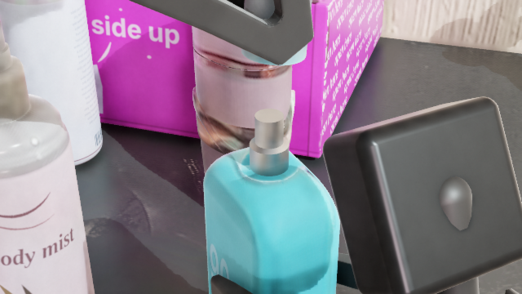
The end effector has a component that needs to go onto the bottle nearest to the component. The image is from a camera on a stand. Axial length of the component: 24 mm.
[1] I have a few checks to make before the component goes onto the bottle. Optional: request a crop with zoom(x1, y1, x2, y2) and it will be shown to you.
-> zoom(180, 0, 330, 150)
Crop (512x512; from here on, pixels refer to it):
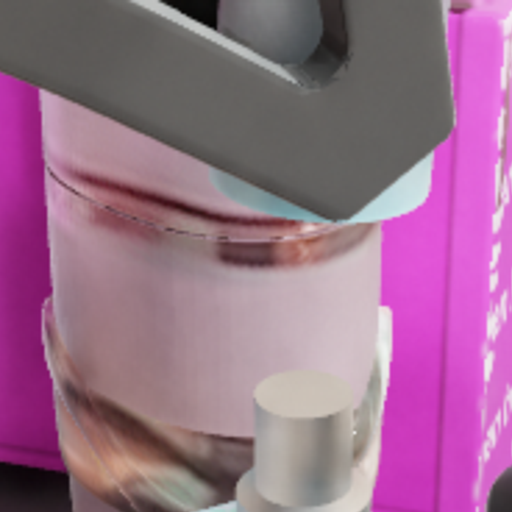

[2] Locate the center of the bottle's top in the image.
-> [303, 393]

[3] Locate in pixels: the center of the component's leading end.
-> [318, 178]

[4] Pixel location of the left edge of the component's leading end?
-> [207, 170]

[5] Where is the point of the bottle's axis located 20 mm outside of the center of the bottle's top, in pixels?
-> [303, 212]

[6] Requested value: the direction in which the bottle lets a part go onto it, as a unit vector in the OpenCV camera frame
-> [0.01, 0.85, 0.53]

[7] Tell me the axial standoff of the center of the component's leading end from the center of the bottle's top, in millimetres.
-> 24.2 mm

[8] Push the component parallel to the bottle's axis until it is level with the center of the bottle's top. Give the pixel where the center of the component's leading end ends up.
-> [317, 399]

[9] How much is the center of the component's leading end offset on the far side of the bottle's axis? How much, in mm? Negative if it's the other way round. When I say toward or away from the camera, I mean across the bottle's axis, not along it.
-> -1.2

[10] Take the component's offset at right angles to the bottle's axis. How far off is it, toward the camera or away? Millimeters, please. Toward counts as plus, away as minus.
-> +1.2 mm

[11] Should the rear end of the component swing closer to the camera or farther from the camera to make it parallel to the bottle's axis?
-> Closer

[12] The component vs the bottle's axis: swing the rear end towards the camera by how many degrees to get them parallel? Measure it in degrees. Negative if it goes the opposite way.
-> 2

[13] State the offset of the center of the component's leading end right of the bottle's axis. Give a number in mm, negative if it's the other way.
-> 1.4

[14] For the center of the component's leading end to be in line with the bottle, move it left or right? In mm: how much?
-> Left, 1.4 mm
